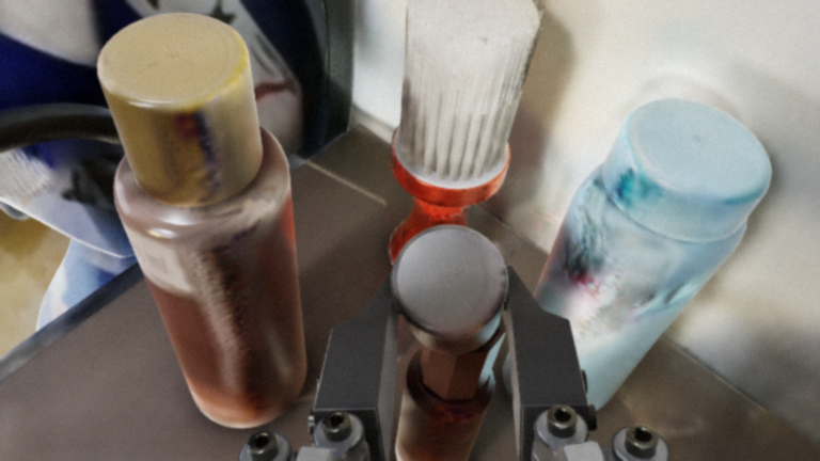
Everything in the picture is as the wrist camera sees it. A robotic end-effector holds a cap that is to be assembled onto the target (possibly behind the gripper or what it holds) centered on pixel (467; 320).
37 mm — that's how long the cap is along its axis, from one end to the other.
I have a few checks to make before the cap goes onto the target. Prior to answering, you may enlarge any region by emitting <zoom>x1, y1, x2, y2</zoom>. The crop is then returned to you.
<zoom>340, 130, 590, 380</zoom>
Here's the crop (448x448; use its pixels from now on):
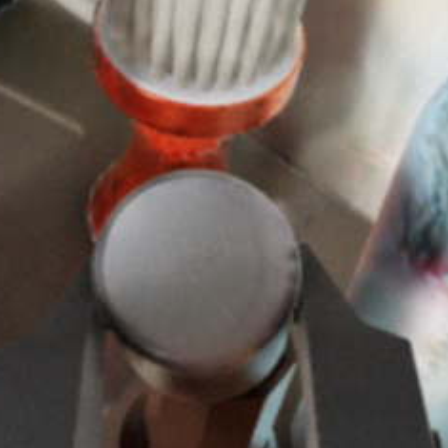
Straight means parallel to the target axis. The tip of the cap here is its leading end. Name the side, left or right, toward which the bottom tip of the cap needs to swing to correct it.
left
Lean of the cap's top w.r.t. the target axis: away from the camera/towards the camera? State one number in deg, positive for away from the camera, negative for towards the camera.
-22
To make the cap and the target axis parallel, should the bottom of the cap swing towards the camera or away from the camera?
Towards
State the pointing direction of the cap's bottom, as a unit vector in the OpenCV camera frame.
[0.10, 0.31, 0.95]
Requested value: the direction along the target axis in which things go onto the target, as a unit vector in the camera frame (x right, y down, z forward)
[-0.07, 0.62, 0.78]
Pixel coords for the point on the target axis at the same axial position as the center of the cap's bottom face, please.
(234, 323)
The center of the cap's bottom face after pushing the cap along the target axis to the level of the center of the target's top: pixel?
(198, 334)
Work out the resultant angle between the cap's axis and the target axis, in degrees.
23°
